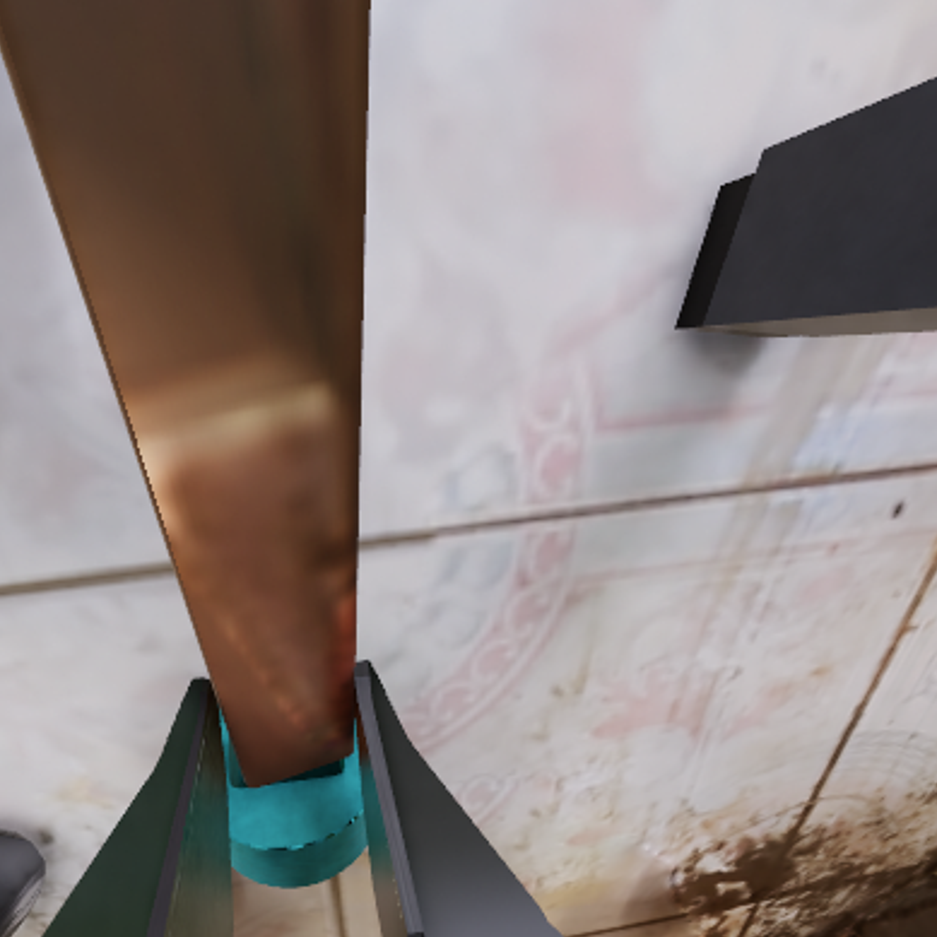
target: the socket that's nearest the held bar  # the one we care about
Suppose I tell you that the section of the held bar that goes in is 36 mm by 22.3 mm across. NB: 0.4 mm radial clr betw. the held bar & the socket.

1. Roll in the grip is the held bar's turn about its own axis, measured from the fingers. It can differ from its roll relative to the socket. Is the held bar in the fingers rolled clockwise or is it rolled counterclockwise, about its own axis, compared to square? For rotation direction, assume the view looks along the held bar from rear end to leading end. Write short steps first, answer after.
Across its leading end, its midline runs from (238, 760) to (345, 726)
Square in the fingers, that would run from (237, 747) to (348, 738)
So it's rolled about 15° counterclockwise
Answer: Counterclockwise
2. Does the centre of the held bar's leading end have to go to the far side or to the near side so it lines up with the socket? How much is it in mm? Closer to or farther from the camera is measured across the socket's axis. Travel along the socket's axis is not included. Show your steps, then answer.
Leading end at (293, 743), socket at (285, 750)
Gap along the axis ≈ 3.2 mm
Pushed straight in, it lands at (293, 748)
Its miss has a component of 0.5 px to the far side
Scale that way ≈ 2.64 px/mm
Offset = 0.5 / 2.64 = 0.2 mm
Answer: 0.2 mm to the near side
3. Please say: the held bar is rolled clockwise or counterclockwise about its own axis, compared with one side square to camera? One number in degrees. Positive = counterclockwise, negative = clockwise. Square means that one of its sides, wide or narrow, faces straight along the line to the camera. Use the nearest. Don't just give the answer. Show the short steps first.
Across its leading end, its midline runs from (238, 760) to (345, 726)
Square to the camera, that would run from (237, 752) to (347, 733)
So it's rolled about 10° counterclockwise
Answer: 10
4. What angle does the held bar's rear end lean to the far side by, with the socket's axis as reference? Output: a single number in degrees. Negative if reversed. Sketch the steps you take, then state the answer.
If it were straight, the held bar would be seen about 32° from end-on
It's seen about 30° from end-on
Its rear end leans 32 - 30 = 2° to the near side, so its leading end points to the far side
Answer: -2
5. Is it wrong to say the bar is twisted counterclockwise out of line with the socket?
No
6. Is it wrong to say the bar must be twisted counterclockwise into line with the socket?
Yes
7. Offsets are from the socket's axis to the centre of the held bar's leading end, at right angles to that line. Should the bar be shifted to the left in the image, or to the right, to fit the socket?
It should be shifted to the left.
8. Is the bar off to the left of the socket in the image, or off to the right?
It's off to the right.
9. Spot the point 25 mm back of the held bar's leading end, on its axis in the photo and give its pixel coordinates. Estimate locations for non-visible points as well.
(286, 698)
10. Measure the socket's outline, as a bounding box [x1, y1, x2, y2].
[229, 714, 346, 790]
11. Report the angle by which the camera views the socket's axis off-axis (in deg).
31
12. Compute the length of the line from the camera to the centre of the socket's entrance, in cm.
17.2 cm
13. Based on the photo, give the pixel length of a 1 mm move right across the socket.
3.1
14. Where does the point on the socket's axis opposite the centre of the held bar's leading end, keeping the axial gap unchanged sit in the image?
(284, 745)
